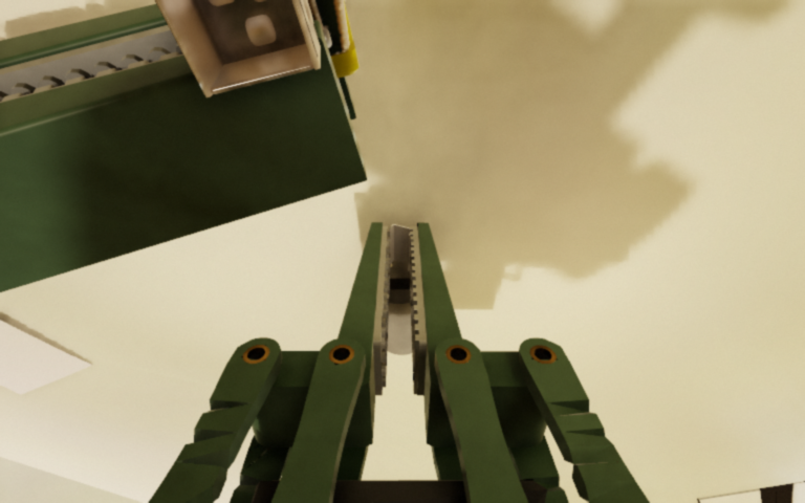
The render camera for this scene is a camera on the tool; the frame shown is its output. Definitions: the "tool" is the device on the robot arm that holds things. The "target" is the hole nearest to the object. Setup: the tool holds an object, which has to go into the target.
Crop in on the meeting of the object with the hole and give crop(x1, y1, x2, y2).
crop(350, 220, 460, 330)
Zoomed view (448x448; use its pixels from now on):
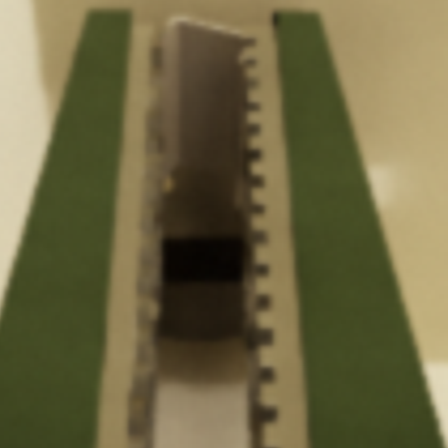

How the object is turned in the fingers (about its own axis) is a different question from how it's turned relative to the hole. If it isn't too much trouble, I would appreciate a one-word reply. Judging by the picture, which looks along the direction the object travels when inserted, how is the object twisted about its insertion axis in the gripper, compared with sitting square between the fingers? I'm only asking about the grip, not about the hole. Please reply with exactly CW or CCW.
CW

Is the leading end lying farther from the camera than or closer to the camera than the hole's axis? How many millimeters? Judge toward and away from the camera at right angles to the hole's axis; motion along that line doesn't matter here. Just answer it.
8 mm farther

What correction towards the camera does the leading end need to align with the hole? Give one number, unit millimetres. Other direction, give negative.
8

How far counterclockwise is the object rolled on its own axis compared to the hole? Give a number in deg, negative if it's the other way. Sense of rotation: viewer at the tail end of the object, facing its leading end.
-23

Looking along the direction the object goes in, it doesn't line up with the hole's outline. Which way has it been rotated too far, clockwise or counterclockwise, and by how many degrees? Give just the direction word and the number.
clockwise 23

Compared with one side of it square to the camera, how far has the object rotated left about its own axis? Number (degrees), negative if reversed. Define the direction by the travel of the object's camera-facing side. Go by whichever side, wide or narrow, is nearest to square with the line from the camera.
23
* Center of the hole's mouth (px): [203, 259]
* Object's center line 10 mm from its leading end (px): [206, 112]
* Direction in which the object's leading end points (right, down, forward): [-0.01, 0.77, 0.63]
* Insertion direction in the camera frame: [0.03, 0.76, 0.65]
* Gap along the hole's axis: 3 mm
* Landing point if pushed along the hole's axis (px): [207, 206]
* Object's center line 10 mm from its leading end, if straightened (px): [203, 113]
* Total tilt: 2°
